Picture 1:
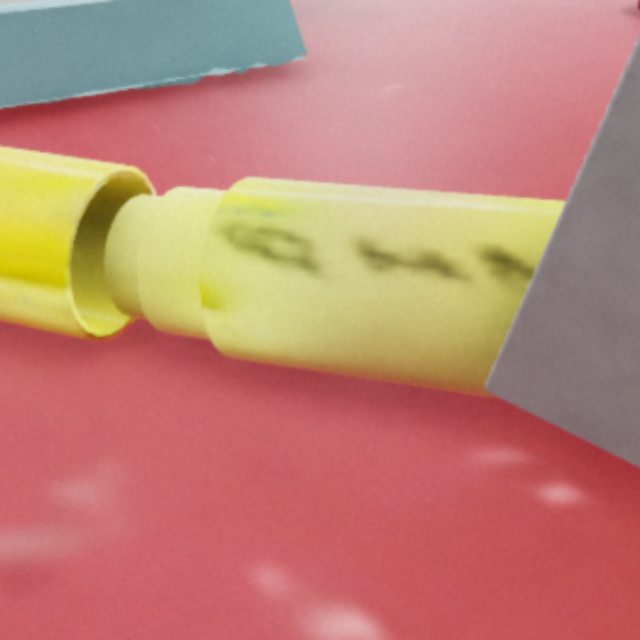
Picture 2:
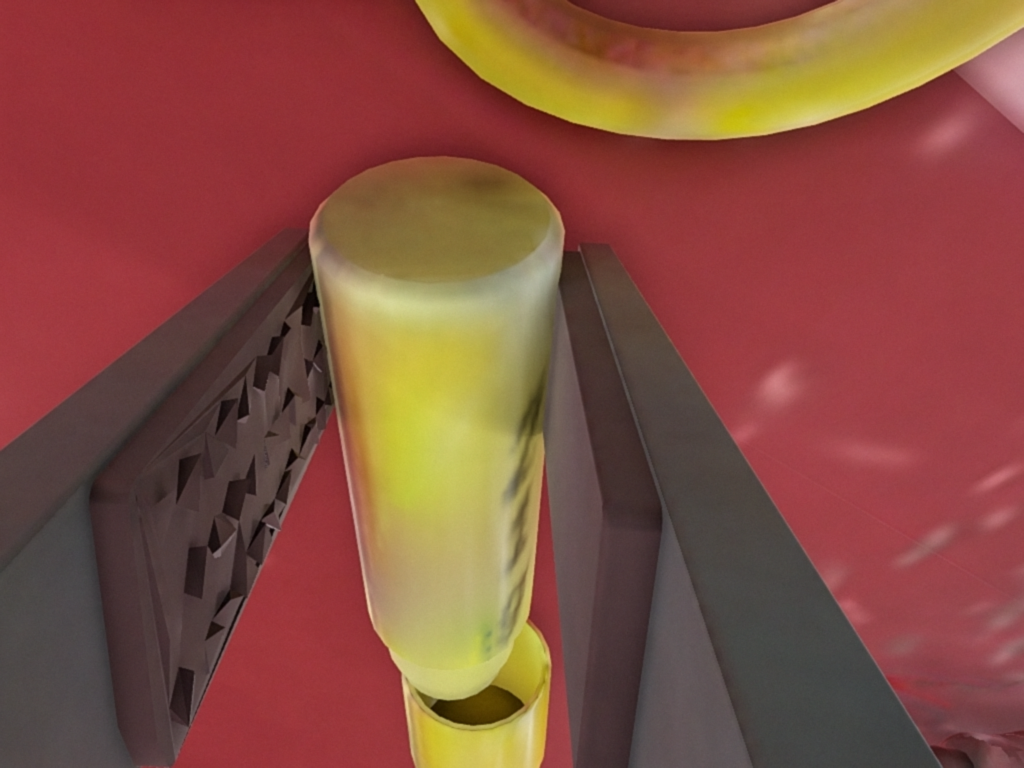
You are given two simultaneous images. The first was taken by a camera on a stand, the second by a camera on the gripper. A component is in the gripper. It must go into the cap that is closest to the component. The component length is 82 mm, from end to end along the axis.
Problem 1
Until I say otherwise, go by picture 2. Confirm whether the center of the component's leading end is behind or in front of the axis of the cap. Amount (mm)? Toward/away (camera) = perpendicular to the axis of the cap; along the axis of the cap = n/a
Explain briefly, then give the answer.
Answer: Picture 2: leading end at [451, 649], cap at [476, 663]
Picture 1: leading end at [140, 256], cap at [116, 253]
Let g be the gap along the axis, d the offset away from picture 2's camera, and s the offset to the right in picture 2
s ≈ -3.9 mm
In picture 2 it looks 2.4 mm out along the axis: 0.53 g + 0.85 d + 0.02 s = 2.4
In picture 1 it looks 3.3 mm out along the axis: 0.86 g + 0.28 d - 0.43 s = 3.3
Solving: g = 1.2 mm, d = 2.2 mm
Answer: behind, 2.2 mm
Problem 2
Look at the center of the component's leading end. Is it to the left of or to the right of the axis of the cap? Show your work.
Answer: Leading end at [451, 649], cap at [476, 663]
Gap along the axis ≈ 1.2 mm
Pushed straight in, it lands at [452, 653]
Its miss has a component of 23.8 px to the left
Scale that way ≈ 6.18 px/mm
Offset = 23.8 / 6.18 = 3.9 mm
Answer: left
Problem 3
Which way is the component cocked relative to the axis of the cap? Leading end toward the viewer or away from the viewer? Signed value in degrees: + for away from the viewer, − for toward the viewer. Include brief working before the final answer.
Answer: If it were straight, the component would be seen about 33° from end-on
It's seen about 28° from end-on
Its rear end leans 33 - 28 = 5° toward the viewer, so its leading end points away from the viewer
Answer: 5
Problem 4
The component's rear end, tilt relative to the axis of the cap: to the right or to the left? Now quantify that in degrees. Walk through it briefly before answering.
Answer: Leading end at [451, 649]
50 mm back along its center line: [445, 443]
If it were straight, that would be at [439, 420]
The difference has a component of 5.3 px to the right
At about 8.19 px/mm, that's 5.3 / 8.19 = 0.6 mm
Its rear end leans asin(0.6 / 50) = 1° that way, so its leading end points to the left
Answer: right, 1°
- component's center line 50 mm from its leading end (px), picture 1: [491, 295]
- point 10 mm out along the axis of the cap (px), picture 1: [181, 265]
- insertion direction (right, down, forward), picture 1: [-0.93, -0.16, 0.32]
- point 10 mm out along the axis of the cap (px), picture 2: [475, 627]
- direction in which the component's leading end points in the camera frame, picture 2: [-0.03, 0.72, 0.70]
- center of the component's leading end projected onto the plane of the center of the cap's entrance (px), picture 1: [133, 254]
